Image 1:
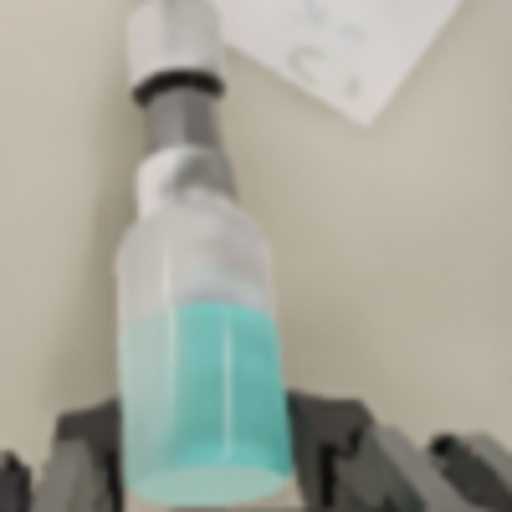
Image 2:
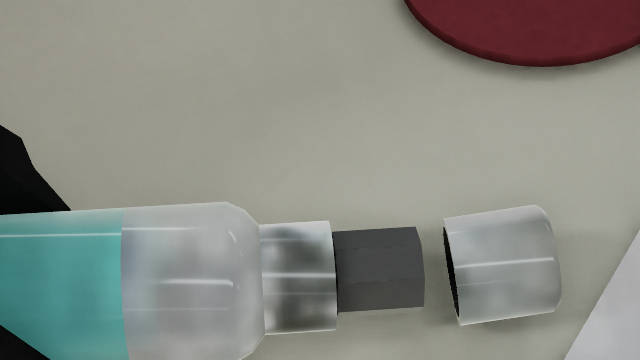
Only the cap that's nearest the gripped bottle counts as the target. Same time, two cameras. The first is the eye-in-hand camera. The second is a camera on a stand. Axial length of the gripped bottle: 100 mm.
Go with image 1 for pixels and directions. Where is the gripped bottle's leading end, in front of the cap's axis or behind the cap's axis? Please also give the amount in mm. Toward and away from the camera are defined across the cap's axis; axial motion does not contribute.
3.4 mm in front
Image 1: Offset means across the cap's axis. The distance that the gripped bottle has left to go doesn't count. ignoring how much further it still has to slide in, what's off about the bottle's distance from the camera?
it's too close
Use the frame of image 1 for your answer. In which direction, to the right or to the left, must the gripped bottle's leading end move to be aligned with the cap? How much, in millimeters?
0.4 mm left
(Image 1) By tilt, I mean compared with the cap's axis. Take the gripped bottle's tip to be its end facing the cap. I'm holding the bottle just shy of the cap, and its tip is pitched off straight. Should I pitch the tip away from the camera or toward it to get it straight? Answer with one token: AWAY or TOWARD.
TOWARD
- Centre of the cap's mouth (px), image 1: [178, 92]
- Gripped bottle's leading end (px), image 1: [181, 111]
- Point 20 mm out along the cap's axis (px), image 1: [183, 160]
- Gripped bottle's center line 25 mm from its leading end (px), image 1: [187, 192]
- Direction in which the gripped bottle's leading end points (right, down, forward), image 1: [-0.02, -0.90, 0.44]
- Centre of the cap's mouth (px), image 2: [451, 271]
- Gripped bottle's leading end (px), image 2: [417, 269]
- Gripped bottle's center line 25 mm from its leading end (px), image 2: [308, 276]
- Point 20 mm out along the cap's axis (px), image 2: [365, 284]
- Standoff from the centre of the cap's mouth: 7.7 mm
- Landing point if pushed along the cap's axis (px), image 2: [450, 264]
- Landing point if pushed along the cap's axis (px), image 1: [179, 85]
